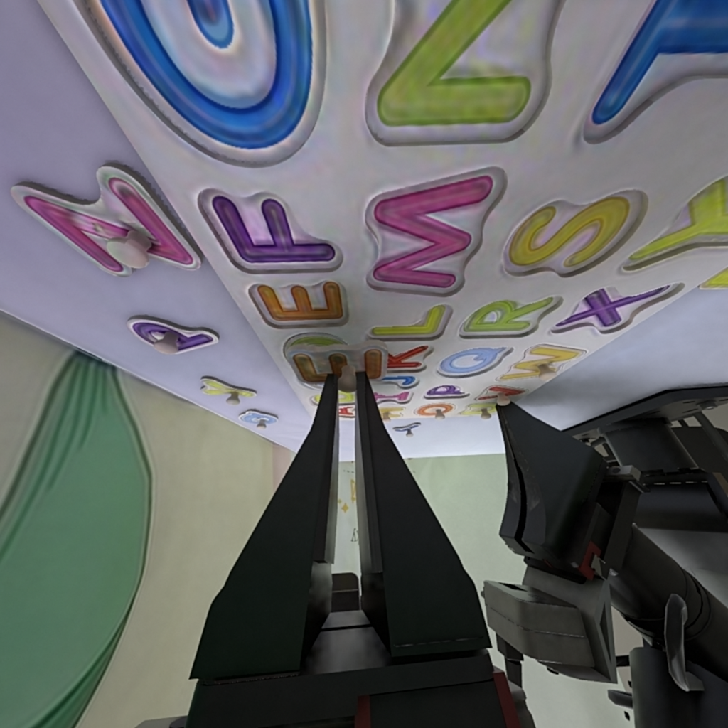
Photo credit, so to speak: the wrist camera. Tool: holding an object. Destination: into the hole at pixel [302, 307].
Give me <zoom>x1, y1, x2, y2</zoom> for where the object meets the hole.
<zoom>170, 160, 500, 490</zoom>
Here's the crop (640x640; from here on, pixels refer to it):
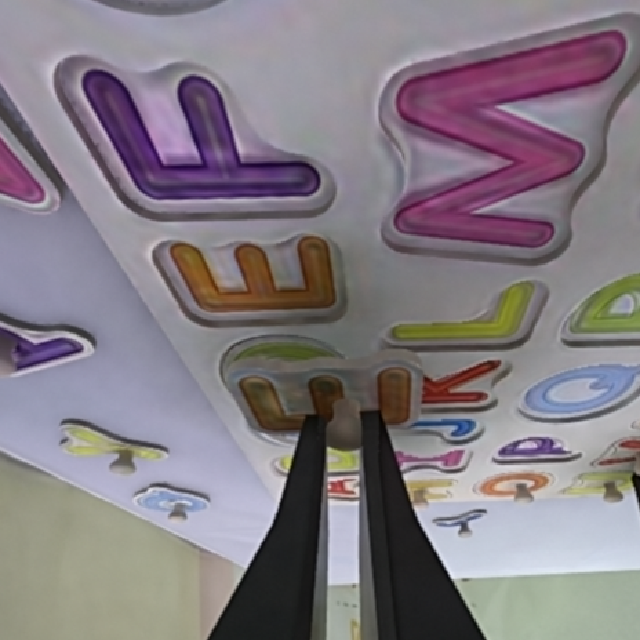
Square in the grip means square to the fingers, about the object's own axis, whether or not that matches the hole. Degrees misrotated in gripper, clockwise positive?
-7°
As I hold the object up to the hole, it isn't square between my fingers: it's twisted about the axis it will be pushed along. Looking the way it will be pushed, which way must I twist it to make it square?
Clockwise
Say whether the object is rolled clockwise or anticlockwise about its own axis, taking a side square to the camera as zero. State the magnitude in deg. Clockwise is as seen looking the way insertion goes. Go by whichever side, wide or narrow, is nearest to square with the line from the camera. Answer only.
anticlockwise, 8 deg
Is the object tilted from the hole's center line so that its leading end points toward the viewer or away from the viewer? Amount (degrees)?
away, 3 deg
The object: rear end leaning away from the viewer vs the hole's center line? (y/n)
no
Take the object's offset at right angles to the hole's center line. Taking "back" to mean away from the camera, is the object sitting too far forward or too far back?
too far back
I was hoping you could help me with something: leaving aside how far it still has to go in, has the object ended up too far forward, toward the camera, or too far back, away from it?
back
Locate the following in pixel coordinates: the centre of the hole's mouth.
(257, 287)
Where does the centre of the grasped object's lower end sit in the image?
(329, 391)
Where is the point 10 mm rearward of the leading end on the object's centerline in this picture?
(328, 427)
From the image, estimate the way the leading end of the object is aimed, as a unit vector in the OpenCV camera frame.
[-0.04, -0.83, 0.55]
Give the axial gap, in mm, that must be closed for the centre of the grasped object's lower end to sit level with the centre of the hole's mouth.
27.2 mm
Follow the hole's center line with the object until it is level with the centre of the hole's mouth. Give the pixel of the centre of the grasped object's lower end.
(331, 307)
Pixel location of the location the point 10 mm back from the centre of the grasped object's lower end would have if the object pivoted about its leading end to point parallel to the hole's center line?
(329, 428)
